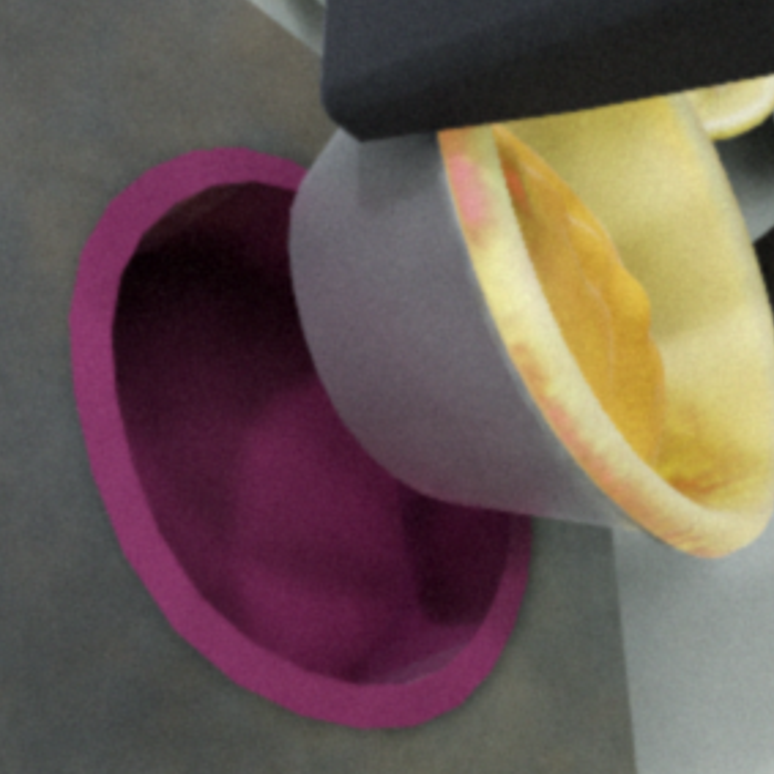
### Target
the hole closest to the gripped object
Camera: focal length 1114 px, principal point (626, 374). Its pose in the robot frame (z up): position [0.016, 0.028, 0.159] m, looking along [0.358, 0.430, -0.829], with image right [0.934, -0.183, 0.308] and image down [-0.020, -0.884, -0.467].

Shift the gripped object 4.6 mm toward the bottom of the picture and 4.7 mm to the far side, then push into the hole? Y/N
No. That move goes the wrong way. Swing the gripped object's tail end 5° toward the top of the picture and 4° to the near side, pivoting on its leading end. Shift the gripped object 4.6 mm toward the bottom of the picture and 4.7 mm to the near side. Then guide it straight in.

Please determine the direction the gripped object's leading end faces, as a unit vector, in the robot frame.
[-0.70, 0.03, -0.71]

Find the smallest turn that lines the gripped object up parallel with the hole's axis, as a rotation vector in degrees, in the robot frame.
[-1, -7, 1]

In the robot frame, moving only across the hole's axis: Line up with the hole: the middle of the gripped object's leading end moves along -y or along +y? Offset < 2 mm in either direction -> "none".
-y
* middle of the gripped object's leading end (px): (403, 328)
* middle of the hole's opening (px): (343, 420)
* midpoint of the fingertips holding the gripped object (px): (539, 250)
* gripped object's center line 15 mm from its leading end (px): (552, 266)
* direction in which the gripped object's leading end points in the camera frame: [-0.88, 0.32, 0.35]
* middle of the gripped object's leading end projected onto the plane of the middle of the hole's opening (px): (347, 358)
